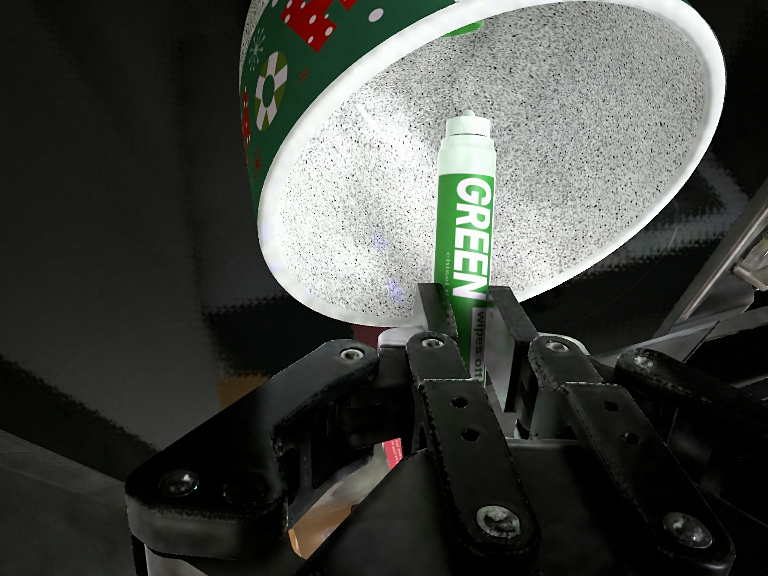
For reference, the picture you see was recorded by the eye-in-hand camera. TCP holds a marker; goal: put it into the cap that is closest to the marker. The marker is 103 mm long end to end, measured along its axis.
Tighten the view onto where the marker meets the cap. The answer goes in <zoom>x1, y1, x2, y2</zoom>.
<zoom>290, 0, 590, 300</zoom>
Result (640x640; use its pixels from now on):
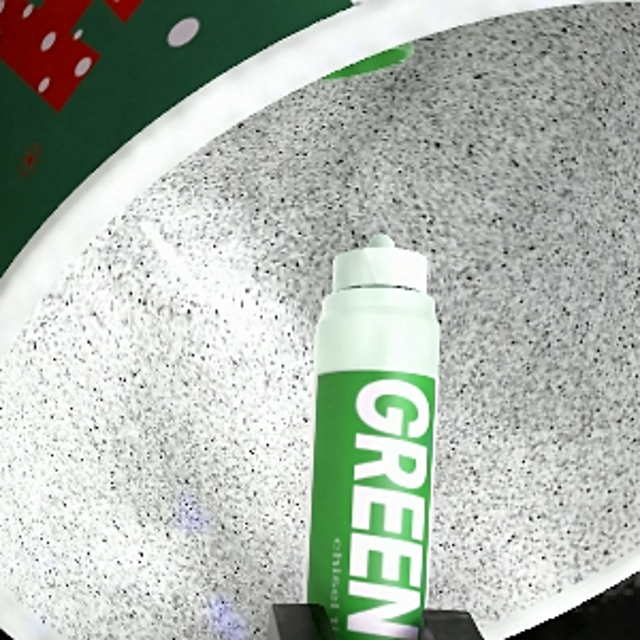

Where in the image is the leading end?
(381, 234)

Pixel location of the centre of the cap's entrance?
(356, 64)

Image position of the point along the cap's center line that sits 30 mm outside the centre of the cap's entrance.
(384, 283)

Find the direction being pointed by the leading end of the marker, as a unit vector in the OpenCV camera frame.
[0.04, -1.00, -0.03]

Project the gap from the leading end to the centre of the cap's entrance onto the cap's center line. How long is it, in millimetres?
23.2 mm

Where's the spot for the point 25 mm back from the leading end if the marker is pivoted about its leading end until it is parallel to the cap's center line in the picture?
(404, 408)

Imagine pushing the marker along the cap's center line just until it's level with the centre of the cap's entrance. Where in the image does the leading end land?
(359, 63)

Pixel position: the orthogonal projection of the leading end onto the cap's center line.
(378, 235)

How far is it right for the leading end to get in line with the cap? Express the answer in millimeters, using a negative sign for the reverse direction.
-0.4

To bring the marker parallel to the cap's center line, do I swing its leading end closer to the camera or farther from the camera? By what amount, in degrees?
12° closer

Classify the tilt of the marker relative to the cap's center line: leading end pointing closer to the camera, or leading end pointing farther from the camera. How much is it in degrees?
12° farther

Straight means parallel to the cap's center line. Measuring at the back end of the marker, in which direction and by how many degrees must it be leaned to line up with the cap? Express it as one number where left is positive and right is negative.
-10°

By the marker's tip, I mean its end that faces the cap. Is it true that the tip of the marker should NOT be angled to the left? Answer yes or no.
no

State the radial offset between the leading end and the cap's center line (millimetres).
0.4
